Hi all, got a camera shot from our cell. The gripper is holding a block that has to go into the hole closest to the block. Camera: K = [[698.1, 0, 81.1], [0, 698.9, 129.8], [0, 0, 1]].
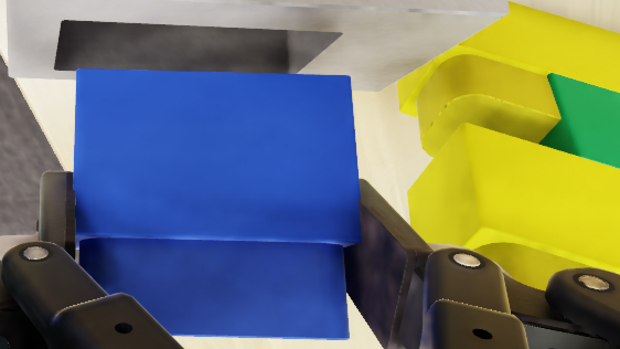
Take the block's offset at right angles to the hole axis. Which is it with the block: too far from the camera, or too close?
Too far from the camera, 2.4 mm.

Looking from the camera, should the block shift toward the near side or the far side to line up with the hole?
Near side

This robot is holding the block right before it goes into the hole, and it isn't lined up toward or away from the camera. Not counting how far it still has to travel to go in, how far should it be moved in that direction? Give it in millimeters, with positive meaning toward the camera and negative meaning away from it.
+2.4 mm

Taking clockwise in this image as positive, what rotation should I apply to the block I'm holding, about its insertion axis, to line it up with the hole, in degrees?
+5°

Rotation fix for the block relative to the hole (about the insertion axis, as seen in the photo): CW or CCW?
CW

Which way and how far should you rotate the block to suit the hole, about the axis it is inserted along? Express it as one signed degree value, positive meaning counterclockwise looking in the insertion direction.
-5°

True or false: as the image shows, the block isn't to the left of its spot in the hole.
True
